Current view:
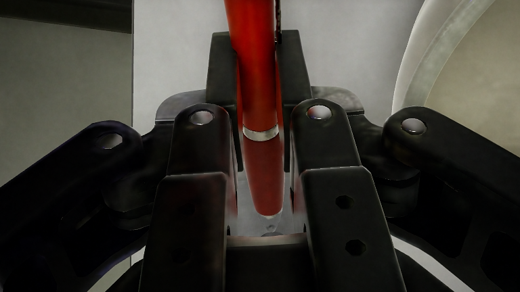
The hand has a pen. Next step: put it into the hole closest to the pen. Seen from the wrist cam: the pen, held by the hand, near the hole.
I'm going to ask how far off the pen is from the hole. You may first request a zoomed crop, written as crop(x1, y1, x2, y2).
crop(200, 140, 350, 290)
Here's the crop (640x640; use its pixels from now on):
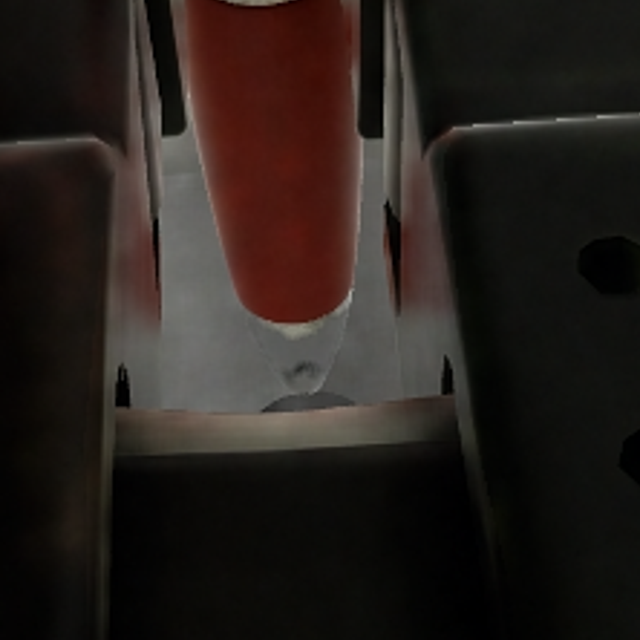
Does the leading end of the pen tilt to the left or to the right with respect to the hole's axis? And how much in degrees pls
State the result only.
1° left
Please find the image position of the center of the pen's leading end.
(303, 383)
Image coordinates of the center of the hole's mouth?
(310, 441)
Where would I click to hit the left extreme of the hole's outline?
(244, 449)
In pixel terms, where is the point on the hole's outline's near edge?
(316, 494)
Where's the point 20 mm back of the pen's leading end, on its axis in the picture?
(289, 236)
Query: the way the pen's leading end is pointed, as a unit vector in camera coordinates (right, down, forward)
[0.07, 0.72, 0.69]
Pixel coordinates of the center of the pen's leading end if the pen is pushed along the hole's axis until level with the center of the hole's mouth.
(310, 438)
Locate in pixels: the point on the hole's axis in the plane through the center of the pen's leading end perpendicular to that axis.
(303, 386)
